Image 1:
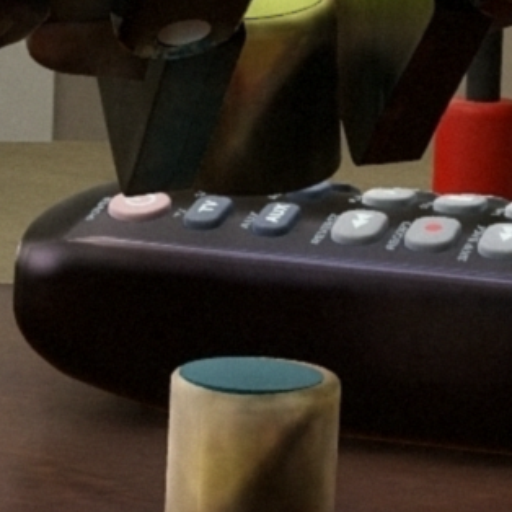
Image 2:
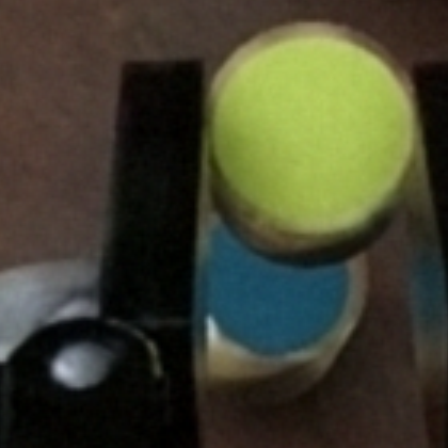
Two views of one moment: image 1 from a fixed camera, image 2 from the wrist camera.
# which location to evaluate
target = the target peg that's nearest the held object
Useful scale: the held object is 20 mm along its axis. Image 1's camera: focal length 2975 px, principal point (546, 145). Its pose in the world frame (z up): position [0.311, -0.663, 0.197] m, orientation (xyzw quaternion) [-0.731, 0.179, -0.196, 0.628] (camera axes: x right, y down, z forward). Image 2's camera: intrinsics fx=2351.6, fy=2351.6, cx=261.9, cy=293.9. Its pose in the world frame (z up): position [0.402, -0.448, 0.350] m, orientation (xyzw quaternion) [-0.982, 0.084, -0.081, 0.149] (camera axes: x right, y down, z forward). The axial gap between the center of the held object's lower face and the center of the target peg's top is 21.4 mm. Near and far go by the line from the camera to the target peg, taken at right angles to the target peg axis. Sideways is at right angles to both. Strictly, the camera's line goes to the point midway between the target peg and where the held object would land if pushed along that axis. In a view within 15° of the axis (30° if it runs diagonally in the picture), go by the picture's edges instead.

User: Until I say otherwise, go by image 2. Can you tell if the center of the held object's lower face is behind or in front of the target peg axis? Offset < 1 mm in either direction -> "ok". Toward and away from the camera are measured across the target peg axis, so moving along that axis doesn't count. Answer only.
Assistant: behind

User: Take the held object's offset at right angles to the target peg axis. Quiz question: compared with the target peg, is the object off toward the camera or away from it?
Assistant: Away from it

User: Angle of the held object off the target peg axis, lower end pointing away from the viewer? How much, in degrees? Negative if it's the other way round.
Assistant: 12

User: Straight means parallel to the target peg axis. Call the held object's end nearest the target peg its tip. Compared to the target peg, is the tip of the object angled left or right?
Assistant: Right.

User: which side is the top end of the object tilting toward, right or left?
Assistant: left

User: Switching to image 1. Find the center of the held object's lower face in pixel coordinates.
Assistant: (255, 170)

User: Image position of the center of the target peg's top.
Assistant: (256, 370)

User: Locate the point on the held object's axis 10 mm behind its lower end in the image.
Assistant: (251, 81)

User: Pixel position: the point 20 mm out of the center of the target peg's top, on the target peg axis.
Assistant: (265, 187)

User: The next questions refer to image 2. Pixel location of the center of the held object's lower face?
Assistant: (307, 171)

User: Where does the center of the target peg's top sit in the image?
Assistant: (280, 269)

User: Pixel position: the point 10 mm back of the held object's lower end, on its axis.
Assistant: (309, 148)

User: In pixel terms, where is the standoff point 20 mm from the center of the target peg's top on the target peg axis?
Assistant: (311, 201)

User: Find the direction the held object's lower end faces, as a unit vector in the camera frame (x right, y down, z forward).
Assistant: [0.00, 0.15, 0.99]

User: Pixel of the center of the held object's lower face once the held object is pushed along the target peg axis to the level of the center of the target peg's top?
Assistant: (274, 247)

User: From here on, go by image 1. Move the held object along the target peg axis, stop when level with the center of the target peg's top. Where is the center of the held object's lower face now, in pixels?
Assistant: (245, 366)

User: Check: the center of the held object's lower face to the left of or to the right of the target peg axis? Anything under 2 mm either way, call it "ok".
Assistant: ok
